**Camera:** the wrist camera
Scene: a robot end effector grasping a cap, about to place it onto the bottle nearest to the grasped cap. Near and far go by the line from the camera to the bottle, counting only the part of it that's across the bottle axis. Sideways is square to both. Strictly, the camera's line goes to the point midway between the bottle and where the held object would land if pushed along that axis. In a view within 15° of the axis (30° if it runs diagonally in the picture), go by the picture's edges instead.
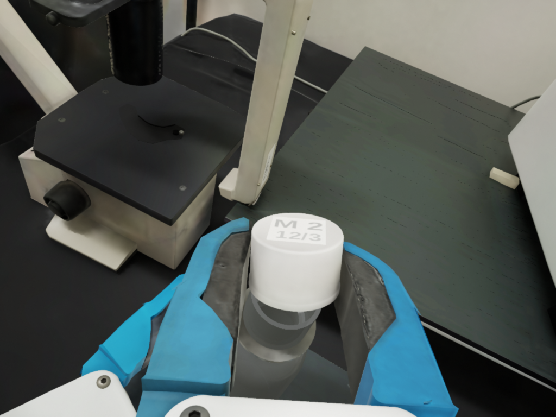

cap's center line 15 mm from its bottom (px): [296, 254]
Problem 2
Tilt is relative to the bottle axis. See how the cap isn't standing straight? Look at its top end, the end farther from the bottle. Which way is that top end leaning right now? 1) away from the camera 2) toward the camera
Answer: 1
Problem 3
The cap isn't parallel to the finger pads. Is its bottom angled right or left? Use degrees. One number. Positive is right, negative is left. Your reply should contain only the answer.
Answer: 2
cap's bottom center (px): [294, 283]
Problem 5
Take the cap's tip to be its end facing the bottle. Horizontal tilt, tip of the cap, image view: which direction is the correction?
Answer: Left
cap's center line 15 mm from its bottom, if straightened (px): [302, 265]
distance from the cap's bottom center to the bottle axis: 0.0006 m
